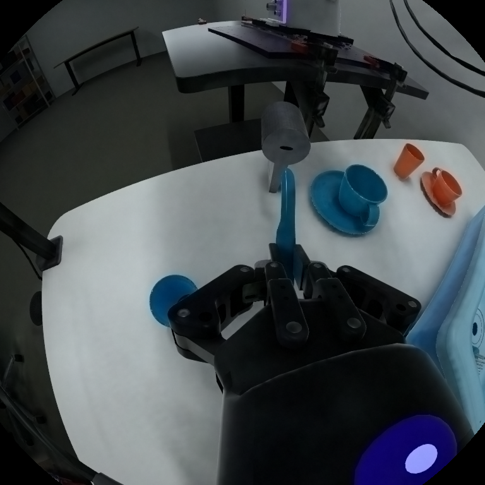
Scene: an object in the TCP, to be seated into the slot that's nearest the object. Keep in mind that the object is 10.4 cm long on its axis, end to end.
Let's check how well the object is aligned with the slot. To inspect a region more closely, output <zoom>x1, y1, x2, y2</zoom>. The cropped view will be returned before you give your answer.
<zoom>220, 100, 340, 220</zoom>
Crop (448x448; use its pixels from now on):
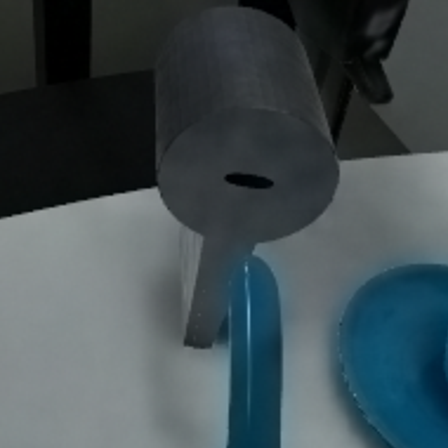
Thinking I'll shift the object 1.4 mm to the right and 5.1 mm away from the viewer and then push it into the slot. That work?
No. Swing the object's back end 5.1 degrees to the right and 22.0 degrees toward the viewer, pivoting on its leading end. Then make that move, and guide it straight in.
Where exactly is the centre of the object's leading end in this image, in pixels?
[253, 257]
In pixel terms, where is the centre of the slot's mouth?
[249, 180]
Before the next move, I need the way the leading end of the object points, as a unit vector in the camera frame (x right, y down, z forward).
[0.04, -1.00, 0.03]
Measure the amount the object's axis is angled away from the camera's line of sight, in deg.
67.5 degrees
